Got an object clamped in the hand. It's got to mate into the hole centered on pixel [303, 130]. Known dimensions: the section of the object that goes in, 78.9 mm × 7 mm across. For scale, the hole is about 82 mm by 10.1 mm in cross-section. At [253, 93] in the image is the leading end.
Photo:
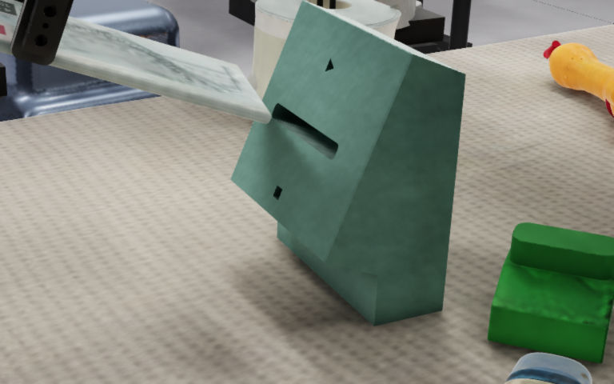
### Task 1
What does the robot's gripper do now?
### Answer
Tilt the object's rear end 6.8° toward the viewer, pivoting on its leading end. Turn it 8.2° anticlockwise, as seen from its rear end. Shift the object 11.8 mm toward the bottom of the picture and 23.3 mm toward the viewer. Then push it straight in.
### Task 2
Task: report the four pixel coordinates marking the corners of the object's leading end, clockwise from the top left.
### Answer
[238, 64], [273, 115], [269, 125], [234, 73]
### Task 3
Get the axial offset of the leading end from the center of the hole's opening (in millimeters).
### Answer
27.0 mm
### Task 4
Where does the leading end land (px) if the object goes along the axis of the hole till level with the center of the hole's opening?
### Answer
[289, 105]
